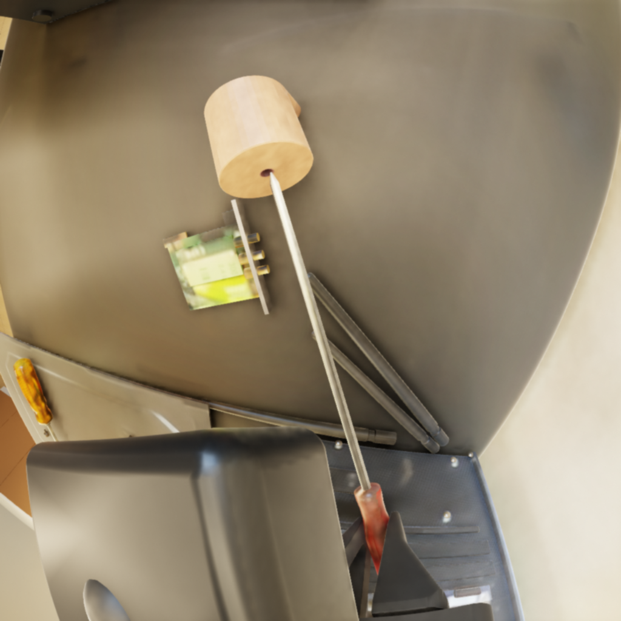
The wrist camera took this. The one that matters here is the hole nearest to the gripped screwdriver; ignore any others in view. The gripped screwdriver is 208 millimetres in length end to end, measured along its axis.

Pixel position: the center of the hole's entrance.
(266, 172)

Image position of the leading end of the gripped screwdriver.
(270, 172)

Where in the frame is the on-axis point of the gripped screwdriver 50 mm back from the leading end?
(302, 277)

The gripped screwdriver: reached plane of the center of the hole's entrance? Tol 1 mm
Yes

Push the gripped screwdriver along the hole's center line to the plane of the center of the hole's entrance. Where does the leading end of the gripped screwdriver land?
(270, 171)

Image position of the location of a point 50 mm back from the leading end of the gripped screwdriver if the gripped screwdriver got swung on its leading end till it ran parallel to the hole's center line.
(303, 276)

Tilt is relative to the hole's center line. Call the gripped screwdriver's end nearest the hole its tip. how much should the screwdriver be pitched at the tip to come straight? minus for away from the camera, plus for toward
-4°

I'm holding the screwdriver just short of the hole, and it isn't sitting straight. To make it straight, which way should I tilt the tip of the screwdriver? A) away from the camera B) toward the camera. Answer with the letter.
A

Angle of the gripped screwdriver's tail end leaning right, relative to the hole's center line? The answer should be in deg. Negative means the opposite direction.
-1

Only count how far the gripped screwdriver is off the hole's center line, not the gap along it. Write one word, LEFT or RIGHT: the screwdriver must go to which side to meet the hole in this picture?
LEFT

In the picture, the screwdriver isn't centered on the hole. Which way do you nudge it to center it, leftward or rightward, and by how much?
Leftward, 1.7 mm
